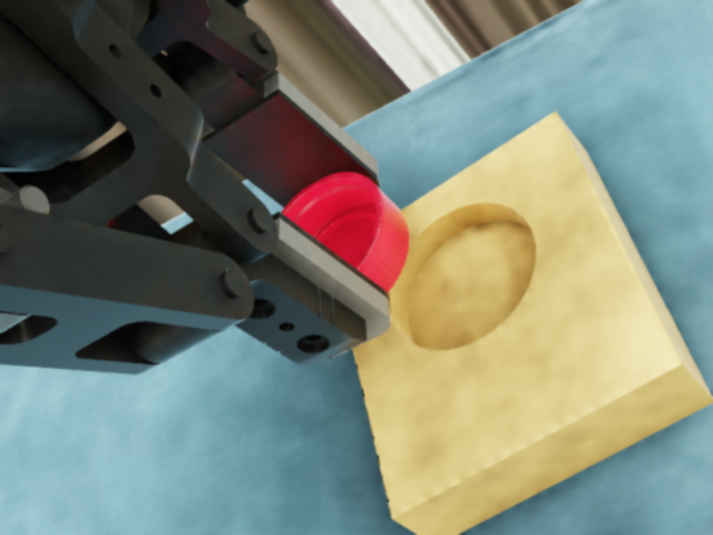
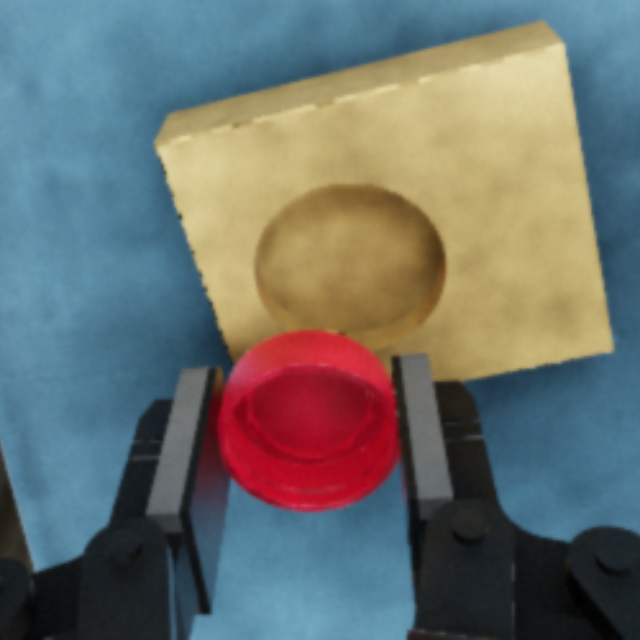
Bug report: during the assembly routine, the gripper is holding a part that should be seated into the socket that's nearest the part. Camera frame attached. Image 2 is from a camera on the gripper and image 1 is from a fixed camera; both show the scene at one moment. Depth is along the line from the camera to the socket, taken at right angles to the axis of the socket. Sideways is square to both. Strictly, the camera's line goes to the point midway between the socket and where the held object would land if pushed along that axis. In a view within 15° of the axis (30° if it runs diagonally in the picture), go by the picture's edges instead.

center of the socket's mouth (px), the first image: [460, 274]
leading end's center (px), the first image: [352, 263]
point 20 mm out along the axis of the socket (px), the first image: [409, 226]
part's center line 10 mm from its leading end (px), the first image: [325, 241]
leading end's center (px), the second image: [309, 398]
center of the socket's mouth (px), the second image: [349, 271]
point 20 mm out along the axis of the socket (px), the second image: [351, 330]
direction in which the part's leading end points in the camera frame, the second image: [0.01, -0.40, 0.91]
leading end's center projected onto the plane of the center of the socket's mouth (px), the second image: [310, 375]
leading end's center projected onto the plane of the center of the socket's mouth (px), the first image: [370, 279]

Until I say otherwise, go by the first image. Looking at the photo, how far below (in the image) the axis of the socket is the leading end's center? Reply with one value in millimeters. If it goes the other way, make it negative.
14

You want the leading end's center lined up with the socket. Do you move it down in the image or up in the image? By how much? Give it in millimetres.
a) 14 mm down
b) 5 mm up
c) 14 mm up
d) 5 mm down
c

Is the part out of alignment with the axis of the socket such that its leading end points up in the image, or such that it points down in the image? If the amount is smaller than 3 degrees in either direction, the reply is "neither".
neither

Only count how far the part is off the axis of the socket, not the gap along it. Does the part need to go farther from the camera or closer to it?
Closer to the camera, by 20 mm.

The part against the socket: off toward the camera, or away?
away

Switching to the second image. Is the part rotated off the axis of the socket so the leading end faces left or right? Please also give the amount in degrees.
left, 1.1 degrees
